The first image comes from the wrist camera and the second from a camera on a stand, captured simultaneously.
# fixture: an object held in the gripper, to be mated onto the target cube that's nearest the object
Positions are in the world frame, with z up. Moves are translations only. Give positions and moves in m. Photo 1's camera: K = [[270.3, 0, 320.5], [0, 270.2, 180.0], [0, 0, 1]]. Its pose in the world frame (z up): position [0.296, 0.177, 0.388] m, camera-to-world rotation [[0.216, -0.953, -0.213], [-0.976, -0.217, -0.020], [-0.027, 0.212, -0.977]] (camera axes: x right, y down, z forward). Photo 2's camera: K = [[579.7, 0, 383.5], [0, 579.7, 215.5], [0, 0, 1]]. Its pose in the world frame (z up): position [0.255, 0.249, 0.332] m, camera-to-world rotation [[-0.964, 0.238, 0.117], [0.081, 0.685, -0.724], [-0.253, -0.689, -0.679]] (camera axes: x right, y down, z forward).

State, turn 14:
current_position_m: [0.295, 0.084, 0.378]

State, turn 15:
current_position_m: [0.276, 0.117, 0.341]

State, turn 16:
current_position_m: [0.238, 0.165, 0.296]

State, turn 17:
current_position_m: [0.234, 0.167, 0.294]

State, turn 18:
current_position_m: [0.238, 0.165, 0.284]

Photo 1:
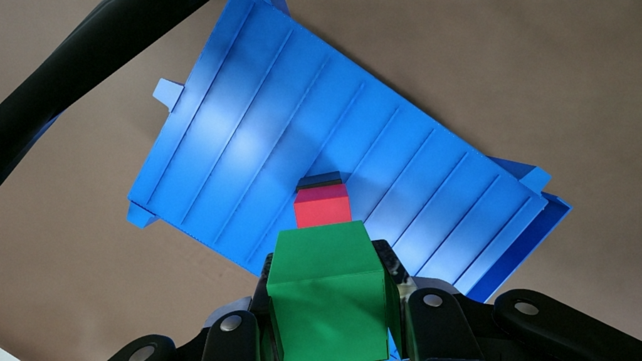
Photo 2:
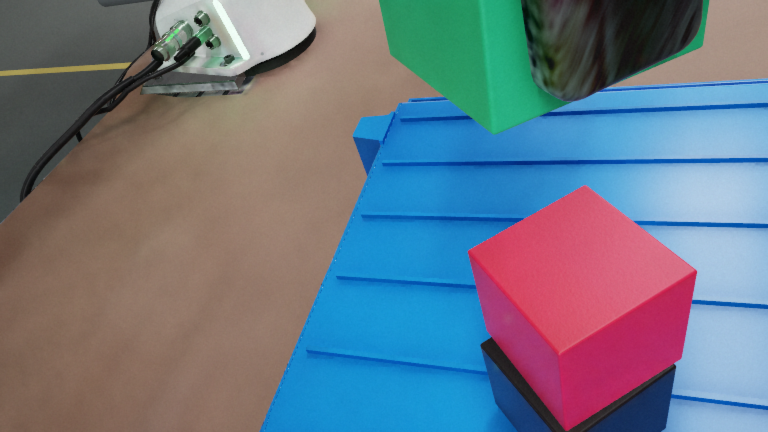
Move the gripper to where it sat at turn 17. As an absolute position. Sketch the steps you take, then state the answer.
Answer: Now at [0.238, 0.165, 0.284]
Move by [-0.004, 0.002, 0.010]
x: 0.238 - 0.004 = 0.234
y: 0.165 + 0.002 = 0.167
z: 0.284 + 0.010 = 0.294
Answer: [0.234, 0.167, 0.294]
